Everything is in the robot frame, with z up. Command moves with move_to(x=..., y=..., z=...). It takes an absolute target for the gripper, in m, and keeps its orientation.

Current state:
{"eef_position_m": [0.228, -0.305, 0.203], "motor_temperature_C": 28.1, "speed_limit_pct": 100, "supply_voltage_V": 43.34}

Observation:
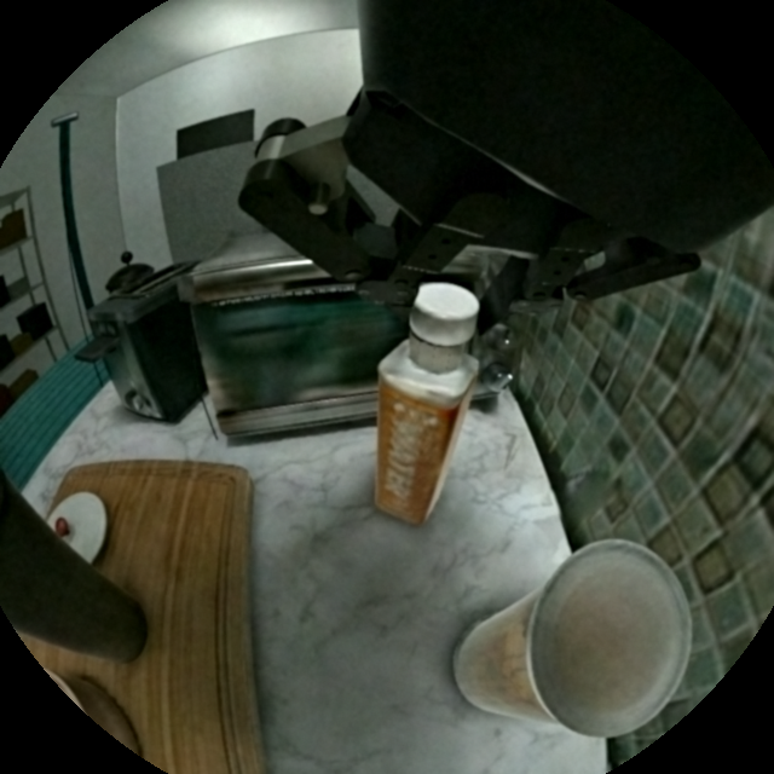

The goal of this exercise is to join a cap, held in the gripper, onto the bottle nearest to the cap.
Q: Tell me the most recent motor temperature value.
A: 28.1 C
